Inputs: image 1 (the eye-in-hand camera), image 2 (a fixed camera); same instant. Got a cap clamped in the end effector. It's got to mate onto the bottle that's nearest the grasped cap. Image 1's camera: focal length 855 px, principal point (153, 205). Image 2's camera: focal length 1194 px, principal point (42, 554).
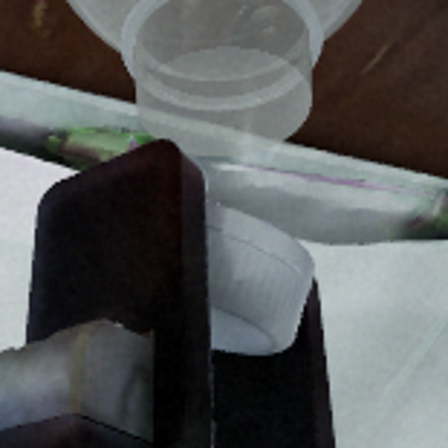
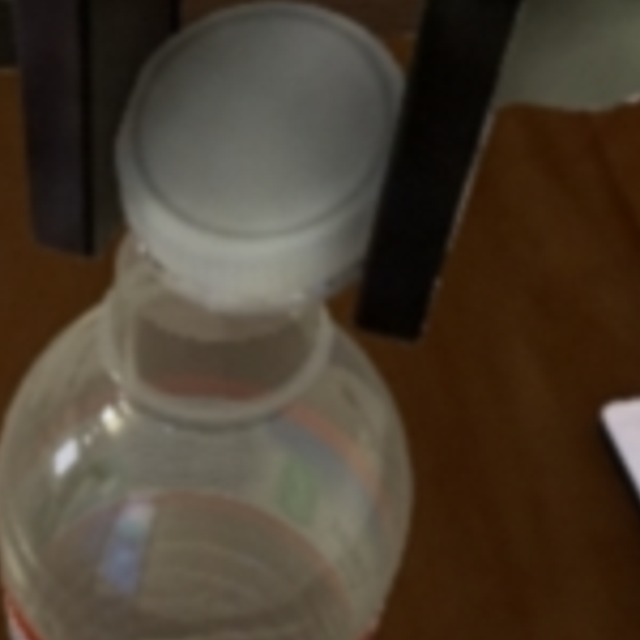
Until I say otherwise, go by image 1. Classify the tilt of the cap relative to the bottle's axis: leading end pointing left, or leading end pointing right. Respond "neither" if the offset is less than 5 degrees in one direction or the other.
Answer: right
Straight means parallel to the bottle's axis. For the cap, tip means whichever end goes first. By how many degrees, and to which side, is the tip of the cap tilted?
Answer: 18° to the right
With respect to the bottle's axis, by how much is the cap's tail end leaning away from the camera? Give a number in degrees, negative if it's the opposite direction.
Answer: 9
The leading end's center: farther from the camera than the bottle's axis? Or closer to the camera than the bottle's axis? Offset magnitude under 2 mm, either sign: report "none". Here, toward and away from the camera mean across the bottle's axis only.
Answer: farther
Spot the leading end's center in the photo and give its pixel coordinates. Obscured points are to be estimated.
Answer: (212, 240)
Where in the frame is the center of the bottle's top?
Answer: (223, 106)
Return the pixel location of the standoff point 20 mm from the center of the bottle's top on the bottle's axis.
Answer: (228, 229)
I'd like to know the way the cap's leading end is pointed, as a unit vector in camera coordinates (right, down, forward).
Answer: [0.30, -0.89, 0.34]
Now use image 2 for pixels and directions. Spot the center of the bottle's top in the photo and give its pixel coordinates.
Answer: (219, 263)
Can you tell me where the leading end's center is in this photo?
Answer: (262, 188)
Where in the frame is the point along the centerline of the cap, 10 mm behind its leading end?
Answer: (260, 132)
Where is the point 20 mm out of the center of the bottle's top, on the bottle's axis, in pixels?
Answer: (232, 123)
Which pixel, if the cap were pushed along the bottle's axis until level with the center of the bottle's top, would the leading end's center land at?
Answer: (247, 307)
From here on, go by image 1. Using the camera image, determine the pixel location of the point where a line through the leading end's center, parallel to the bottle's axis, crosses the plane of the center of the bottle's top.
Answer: (209, 138)
